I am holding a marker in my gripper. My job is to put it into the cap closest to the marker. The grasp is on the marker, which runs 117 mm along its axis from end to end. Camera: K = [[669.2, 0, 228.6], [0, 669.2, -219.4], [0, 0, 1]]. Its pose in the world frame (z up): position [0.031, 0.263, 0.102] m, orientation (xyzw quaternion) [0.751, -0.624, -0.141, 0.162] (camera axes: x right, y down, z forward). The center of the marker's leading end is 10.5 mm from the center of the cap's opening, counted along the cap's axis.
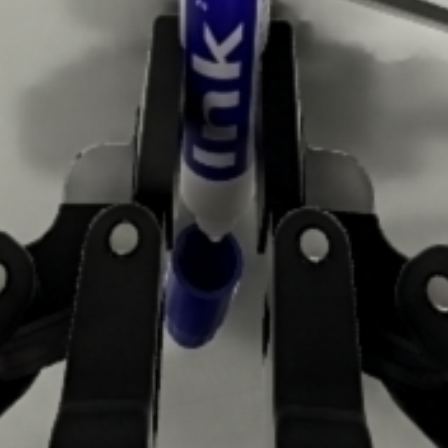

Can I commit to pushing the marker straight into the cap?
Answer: Not yet. Tilt the marker's tail end 8° right and 3° away from the camera, pivoting on its leading end. Then push it straight in.
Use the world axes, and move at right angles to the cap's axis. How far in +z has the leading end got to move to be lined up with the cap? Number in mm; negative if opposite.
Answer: -0.1
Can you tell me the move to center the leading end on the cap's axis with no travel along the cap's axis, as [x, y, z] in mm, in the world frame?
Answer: [0.0, 0.3, -0.1]
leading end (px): (215, 233)
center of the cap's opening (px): (207, 258)
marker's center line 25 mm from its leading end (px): (218, 165)
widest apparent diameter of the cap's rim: 64 px
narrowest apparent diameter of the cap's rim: 57 px
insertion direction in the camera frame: [-0.18, 0.89, 0.41]
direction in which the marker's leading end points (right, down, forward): [-0.04, 0.90, 0.42]
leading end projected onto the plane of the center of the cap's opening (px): (208, 258)
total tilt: 8°
